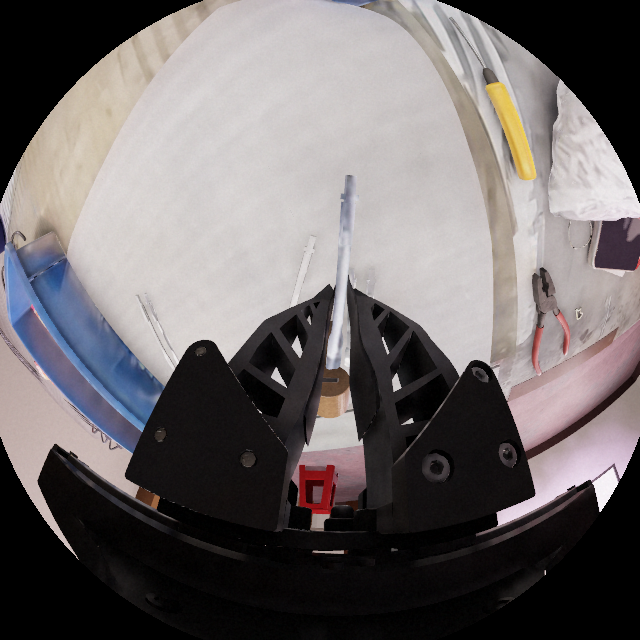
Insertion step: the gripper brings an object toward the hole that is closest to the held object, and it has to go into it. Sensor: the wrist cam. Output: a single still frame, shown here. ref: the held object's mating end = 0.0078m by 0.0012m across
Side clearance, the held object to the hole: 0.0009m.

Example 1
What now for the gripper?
Swing the object's back end 6° left and 6° closer to the camera, pivoting on its leading end. Twist it 15° clockwise, as seen from its back end. Shift the object 2.1 mm left and 3.1 mm farther from the camera. Then guide it straight in.

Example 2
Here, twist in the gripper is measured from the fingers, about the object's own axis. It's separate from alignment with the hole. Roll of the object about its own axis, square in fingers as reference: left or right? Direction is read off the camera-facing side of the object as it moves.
Right

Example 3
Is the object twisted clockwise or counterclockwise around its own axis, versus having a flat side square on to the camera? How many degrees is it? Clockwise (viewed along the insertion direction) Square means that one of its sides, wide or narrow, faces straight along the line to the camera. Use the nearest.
Counterclockwise, 18°

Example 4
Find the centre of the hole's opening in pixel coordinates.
(329, 380)

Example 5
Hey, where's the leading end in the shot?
(332, 368)

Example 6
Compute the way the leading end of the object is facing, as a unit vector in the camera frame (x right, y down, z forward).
[-0.05, 0.87, 0.49]

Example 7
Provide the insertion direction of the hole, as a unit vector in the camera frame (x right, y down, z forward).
[0.05, 0.82, 0.58]

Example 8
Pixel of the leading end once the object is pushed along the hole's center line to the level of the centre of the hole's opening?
(333, 384)
